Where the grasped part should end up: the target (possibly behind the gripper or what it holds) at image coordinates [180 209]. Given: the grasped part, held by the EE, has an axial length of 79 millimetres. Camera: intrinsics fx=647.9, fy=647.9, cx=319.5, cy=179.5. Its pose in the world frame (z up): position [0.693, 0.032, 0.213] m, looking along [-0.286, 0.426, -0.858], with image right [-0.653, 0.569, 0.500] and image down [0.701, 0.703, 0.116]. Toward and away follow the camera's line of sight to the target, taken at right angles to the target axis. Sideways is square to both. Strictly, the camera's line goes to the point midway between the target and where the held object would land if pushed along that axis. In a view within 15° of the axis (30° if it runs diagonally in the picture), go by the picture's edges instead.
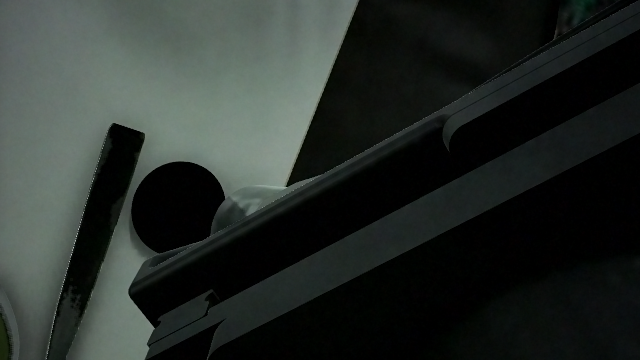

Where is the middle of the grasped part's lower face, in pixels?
(257, 233)
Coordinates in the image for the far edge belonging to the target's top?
(221, 228)
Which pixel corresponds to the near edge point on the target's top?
(137, 189)
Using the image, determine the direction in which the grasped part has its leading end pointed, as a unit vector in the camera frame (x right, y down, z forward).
[-0.48, -0.03, 0.88]
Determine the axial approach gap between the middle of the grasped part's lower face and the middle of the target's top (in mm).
20.5 mm
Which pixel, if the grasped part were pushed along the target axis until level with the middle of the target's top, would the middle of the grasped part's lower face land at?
(233, 223)
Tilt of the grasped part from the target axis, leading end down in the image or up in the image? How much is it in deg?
Down, 4.0°
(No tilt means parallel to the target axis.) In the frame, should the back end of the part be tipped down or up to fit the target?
down
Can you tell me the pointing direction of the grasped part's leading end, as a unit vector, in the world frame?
[0.04, 0.08, -1.00]
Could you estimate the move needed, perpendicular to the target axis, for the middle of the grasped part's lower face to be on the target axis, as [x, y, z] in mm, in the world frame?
[10.0, -17.4, 0.0]
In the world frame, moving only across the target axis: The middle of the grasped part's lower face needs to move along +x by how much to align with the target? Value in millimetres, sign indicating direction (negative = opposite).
10.0
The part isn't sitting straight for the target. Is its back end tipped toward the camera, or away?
Toward
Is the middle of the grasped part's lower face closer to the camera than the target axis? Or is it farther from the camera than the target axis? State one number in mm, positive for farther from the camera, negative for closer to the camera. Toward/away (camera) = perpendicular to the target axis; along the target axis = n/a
19.8
